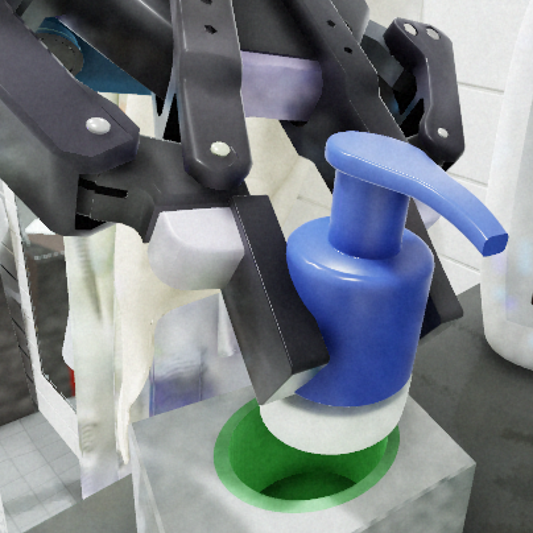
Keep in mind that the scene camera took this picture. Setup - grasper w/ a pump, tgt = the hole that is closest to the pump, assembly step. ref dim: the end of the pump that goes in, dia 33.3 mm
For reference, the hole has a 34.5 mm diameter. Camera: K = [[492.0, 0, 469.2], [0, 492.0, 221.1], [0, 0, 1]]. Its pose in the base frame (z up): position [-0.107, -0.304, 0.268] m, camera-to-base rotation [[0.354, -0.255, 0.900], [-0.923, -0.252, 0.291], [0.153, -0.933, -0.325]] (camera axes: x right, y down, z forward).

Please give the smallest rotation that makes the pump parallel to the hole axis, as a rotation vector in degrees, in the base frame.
[-5, 1, 0]

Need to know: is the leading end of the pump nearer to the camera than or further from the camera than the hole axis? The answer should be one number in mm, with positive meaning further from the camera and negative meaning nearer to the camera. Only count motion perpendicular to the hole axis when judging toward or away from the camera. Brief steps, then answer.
Lower end at [334, 398], hole at [311, 436]
Gap along the axis ≈ 6.5 mm
Pushed straight in, it lands at [332, 420]
Its miss has a component of 15.0 px further from the camera
Scale that way ≈ 3.11 px/mm
Offset = 15.0 / 3.11 = 4.8 mm
So: 4.8

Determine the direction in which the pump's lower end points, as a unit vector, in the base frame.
[0.02, 0.09, -1.00]

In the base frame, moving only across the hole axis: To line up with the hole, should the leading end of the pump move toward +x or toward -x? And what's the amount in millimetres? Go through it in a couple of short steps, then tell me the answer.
Move to the right ≈ -4.5 mm, along [0.56, -0.83, 0.00]
Move further from the camera ≈ -4.8 mm, along [0.83, 0.56, 0.00]
x: -4.5 × 0.56 + -4.8 × 0.83 = -6.5 mm
So: 6.5 mm -x

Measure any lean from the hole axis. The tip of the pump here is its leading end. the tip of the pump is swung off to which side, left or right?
left

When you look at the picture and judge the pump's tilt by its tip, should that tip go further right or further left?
The tip should go further right.

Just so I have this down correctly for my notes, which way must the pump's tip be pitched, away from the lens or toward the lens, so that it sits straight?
Toward

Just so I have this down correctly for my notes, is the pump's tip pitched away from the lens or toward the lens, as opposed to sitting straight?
Away

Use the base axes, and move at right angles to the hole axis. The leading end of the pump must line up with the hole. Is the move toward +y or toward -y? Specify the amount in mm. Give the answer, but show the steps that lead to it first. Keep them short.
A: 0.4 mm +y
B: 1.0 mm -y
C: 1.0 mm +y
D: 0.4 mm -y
Move to the right ≈ -4.5 mm, along [0.56, -0.83, 0.00]
Move further from the camera ≈ -4.8 mm, along [0.83, 0.56, 0.00]
y: -4.5 × -0.83 + -4.8 × 0.56 = 1.0 mm
So: C
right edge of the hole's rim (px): [387, 432]
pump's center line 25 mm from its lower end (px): [348, 310]
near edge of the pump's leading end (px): [331, 456]
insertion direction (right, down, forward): [-0.15, 0.93, 0.32]
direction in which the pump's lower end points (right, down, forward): [-0.23, 0.90, 0.37]
